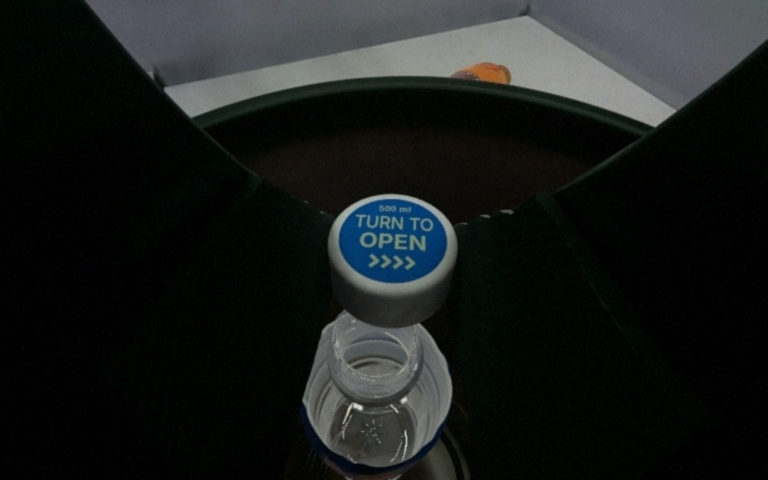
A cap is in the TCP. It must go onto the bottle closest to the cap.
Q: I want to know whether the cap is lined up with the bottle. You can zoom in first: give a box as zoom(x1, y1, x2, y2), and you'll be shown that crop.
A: zoom(230, 180, 500, 450)
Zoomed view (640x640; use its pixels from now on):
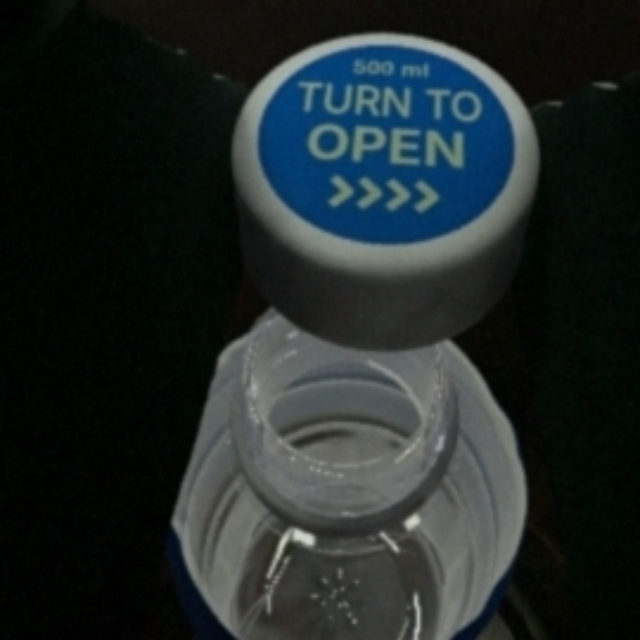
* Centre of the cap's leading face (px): x=381, y=221
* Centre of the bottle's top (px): x=346, y=368
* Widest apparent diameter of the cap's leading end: 284 px
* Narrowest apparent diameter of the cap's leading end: 237 px
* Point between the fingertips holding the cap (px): x=388, y=96
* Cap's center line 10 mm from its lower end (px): x=384, y=166
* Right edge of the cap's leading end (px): x=522, y=228
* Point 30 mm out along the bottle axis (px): x=348, y=244
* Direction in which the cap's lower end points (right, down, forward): [-0.02, 0.63, 0.78]
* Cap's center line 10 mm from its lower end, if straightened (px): x=385, y=169
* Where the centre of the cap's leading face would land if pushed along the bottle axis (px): x=375, y=292

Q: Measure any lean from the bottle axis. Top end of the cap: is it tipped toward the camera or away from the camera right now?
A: away

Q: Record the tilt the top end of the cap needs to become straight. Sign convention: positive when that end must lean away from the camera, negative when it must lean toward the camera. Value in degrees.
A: -3°

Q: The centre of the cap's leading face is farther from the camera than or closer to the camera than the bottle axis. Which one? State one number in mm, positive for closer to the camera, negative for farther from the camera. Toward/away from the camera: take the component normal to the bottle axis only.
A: -10.2

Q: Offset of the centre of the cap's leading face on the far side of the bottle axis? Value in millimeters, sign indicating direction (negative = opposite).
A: +10.2
